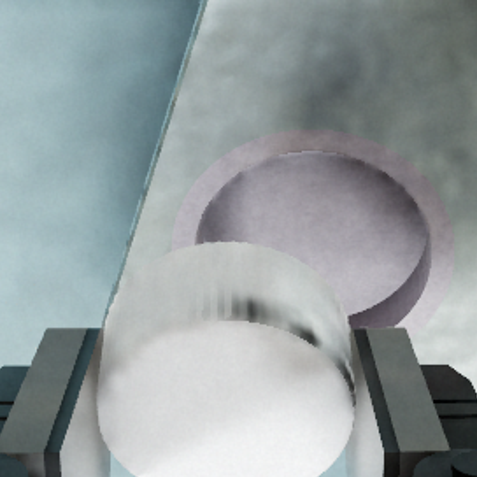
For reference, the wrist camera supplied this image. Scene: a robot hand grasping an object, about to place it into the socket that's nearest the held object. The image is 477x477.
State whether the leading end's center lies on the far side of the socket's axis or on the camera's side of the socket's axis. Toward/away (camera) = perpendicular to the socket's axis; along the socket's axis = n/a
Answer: Camera's side
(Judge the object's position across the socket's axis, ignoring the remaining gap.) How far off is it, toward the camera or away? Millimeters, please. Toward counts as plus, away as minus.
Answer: +6 mm
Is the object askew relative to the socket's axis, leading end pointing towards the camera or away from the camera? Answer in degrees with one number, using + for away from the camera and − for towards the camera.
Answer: -5
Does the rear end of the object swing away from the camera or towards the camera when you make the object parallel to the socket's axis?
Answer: Towards
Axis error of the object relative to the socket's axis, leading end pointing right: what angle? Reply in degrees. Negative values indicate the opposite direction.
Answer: -4
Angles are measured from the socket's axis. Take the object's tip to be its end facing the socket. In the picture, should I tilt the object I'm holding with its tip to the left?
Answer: No
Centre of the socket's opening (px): (312, 258)
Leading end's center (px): (227, 334)
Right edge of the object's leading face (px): (349, 339)
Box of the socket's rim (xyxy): [194, 152, 431, 353]
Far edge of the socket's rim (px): (302, 353)
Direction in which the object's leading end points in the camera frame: [-0.02, -0.66, 0.75]
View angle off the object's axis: 40°
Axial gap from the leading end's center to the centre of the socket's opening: 30 mm
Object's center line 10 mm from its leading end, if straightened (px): (221, 381)
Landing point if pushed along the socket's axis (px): (243, 218)
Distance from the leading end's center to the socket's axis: 12 mm
